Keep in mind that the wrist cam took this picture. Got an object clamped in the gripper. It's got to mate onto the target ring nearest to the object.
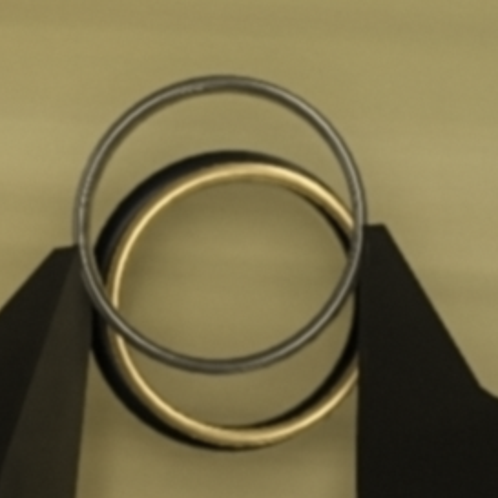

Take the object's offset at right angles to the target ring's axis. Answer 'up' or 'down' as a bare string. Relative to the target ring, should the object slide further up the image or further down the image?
down
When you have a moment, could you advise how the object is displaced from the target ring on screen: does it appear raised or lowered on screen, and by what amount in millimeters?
Raised, 4 mm
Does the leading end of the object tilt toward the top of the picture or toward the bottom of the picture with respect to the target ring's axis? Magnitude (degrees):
down, 1°
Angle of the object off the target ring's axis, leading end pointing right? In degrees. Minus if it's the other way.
1
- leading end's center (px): (222, 225)
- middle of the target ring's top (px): (242, 300)
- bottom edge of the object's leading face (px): (220, 376)
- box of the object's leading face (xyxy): [76, 80, 368, 376]
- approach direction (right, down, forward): [0.06, 0.29, 0.96]
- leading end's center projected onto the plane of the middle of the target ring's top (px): (237, 242)
